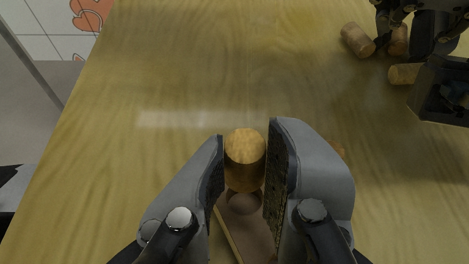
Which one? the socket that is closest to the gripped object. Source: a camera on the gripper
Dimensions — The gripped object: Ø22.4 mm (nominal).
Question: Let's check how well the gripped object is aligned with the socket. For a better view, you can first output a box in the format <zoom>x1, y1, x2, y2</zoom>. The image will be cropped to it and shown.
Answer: <zoom>160, 100, 310, 250</zoom>
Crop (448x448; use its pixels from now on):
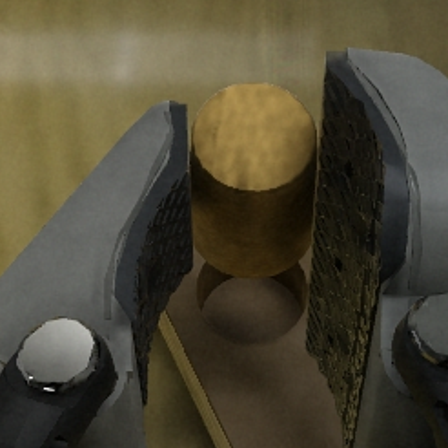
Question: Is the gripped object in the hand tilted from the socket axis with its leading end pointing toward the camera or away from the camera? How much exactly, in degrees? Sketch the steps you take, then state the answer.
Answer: Leading end at (251, 216)
30 mm back along its center line: (254, 135)
If it were straight, that would be at (252, 115)
The difference has a component of 19.0 px toward the camera
At about 5.79 px/mm, that's 19.0 / 5.79 = 3.3 mm
Its back end leans asin(3.3 / 30) = 6° that way, so its leading end points away from the camera
Answer: Away, 6°
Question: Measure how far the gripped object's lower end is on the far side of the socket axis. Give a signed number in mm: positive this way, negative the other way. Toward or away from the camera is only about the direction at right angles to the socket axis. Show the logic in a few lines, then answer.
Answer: Leading end at (251, 216), socket at (251, 289)
Gap along the axis ≈ 38.2 mm
Pushed straight in, it lands at (250, 305)
Its miss has a component of 16.7 px toward the camera
Scale that way ≈ 4.54 px/mm
Offset = 16.7 / 4.54 = 3.7 mm
Answer: -3.7
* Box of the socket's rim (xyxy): [195, 238, 307, 343]
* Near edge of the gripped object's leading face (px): (250, 280)
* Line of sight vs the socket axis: 24°
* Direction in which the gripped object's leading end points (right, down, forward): [0.02, 0.50, 0.86]
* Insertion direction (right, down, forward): [0.02, 0.59, 0.80]
